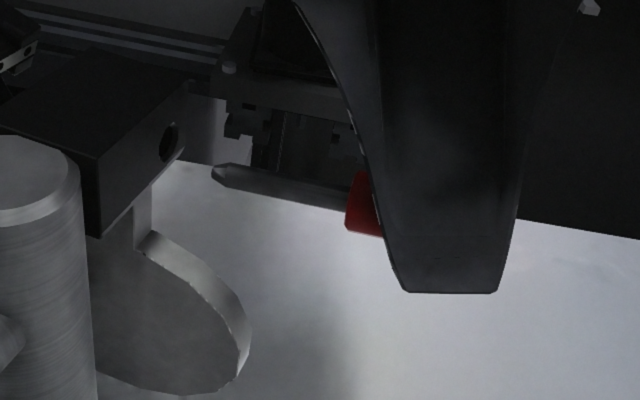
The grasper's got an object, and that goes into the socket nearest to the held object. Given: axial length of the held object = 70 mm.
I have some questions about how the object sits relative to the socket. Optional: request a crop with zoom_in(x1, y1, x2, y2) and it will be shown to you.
zoom_in(70, 30, 310, 270)
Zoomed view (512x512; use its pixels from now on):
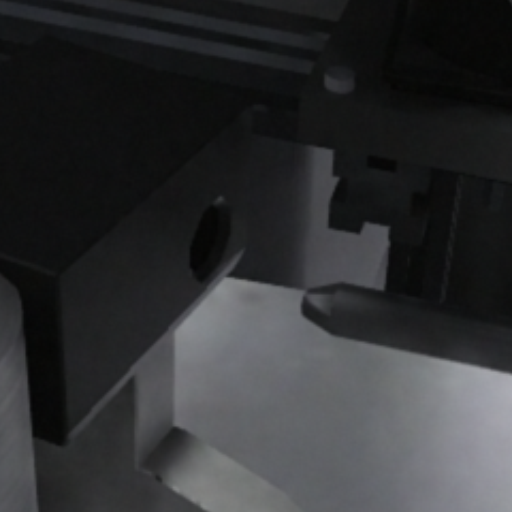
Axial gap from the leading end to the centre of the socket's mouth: 9 mm
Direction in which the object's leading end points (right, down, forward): [-0.97, -0.20, 0.13]
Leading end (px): (304, 302)

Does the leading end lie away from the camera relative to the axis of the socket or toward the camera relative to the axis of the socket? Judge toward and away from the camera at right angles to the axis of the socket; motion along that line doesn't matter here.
Away

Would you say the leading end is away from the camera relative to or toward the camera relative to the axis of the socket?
Away
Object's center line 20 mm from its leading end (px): (474, 338)
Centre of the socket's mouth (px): (207, 239)
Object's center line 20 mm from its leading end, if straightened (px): (468, 358)
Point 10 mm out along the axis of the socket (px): (292, 268)
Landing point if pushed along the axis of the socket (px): (229, 277)

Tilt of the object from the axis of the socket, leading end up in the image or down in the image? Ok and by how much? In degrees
Down, 7°

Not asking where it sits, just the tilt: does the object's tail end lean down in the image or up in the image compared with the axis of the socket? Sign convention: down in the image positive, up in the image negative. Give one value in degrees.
-7
